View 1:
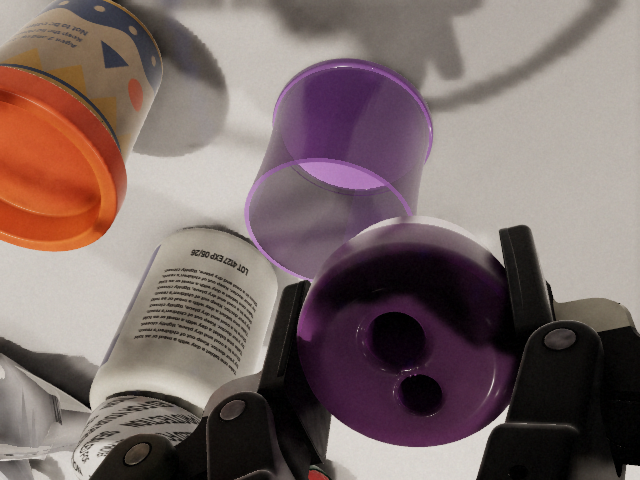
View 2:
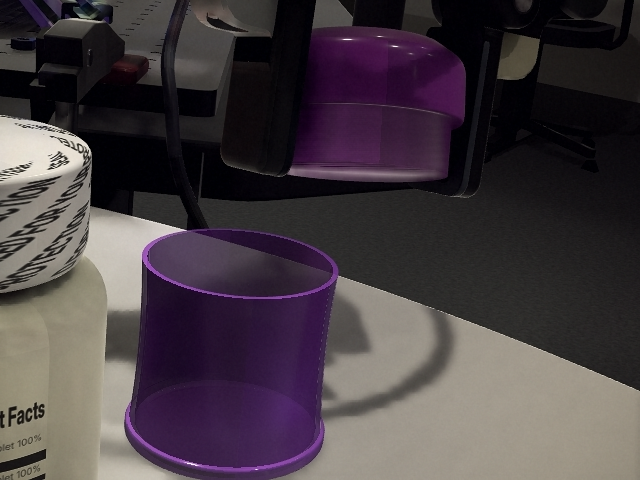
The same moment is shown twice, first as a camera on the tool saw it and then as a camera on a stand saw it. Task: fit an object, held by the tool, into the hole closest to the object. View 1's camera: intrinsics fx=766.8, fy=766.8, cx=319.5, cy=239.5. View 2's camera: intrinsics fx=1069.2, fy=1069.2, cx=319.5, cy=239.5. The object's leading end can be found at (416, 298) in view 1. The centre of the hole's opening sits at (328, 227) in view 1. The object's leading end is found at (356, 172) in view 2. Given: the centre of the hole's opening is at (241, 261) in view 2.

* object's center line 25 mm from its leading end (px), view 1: (408, 355)
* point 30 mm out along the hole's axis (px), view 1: (306, 318)
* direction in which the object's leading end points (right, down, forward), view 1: [0.18, -0.38, 0.91]
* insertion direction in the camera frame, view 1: [0.17, -0.69, 0.71]
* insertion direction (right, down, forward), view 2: [-0.11, 0.94, 0.32]
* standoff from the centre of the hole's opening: 21.9 mm
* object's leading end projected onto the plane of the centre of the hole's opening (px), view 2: (344, 265)
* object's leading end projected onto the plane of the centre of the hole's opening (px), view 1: (423, 232)
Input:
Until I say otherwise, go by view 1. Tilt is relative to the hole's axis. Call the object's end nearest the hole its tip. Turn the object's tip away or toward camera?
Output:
toward
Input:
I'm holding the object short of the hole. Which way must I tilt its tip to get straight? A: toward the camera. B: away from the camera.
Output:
A
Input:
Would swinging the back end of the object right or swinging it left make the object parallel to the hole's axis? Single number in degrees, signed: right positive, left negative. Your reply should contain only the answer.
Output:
3
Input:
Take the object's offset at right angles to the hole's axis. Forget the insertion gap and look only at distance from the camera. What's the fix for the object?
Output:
Move it away from the camera.
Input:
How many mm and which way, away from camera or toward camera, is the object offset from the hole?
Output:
3.9 mm toward the camera.
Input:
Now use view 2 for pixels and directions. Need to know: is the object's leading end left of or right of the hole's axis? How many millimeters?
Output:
right, 23.1 mm
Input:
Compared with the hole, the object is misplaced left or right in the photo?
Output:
Right
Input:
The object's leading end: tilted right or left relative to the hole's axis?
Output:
right
